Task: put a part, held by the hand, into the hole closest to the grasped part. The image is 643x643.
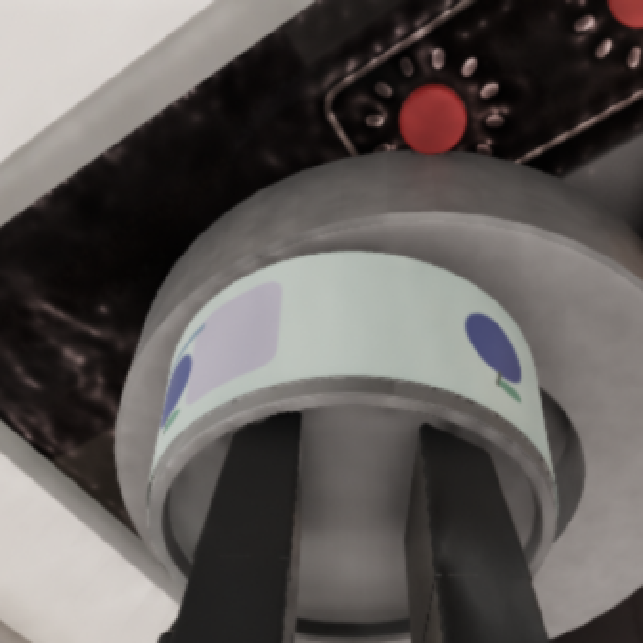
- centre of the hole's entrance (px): (413, 489)
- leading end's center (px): (352, 403)
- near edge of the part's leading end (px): (345, 251)
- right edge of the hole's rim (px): (583, 487)
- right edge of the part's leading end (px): (535, 399)
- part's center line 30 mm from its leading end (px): (351, 539)
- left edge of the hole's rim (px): (245, 491)
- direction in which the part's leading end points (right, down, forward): [0.01, -0.76, 0.64]
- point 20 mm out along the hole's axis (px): (416, 564)
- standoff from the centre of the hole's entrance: 5 mm
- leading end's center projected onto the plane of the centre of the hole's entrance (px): (353, 385)
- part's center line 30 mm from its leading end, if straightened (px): (349, 524)

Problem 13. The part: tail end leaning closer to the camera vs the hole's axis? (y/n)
no

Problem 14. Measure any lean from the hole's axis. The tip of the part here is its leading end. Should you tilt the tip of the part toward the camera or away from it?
away

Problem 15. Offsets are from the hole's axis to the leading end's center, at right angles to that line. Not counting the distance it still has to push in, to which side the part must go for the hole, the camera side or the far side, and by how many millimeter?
To the far side, 26 mm.

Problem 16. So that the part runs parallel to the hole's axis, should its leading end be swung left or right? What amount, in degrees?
right, 0.5 deg
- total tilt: 6.6 deg
